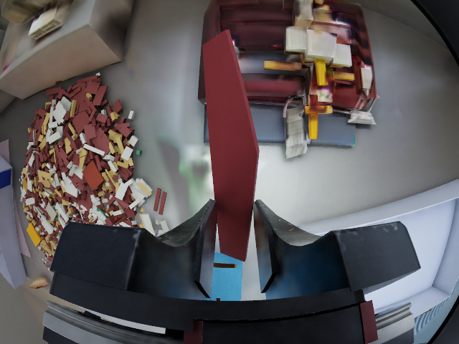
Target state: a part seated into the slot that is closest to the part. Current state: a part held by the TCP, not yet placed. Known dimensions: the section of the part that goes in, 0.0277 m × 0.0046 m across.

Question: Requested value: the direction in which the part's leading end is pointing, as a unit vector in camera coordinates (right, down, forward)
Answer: [0.02, 0.76, 0.65]
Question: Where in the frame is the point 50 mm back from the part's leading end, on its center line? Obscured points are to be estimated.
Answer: [232, 230]
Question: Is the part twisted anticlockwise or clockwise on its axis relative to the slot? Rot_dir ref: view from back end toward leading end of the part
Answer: Clockwise
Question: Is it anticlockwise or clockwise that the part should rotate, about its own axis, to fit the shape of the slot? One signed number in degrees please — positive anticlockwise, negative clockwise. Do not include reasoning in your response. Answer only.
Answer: 20
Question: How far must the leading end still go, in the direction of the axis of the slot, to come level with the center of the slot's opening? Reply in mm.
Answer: 27.7 mm
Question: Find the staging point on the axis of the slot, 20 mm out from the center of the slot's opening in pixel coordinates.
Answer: [221, 256]
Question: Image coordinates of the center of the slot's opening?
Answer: [221, 265]
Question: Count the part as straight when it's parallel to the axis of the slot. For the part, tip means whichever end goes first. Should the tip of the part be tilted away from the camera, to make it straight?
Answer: No
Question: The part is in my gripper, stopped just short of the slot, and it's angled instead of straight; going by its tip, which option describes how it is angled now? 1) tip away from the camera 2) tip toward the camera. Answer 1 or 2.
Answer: 1
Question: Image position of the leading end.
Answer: [233, 256]
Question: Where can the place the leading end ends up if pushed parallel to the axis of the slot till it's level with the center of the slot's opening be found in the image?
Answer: [233, 268]
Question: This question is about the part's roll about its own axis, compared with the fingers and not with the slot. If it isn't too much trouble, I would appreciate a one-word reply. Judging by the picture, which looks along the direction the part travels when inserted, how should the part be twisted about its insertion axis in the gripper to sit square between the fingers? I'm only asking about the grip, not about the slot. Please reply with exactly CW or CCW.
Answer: CCW
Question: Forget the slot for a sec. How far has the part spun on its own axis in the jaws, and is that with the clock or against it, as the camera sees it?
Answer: 24 degrees with the clock
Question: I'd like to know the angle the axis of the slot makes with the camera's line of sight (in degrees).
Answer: 30°
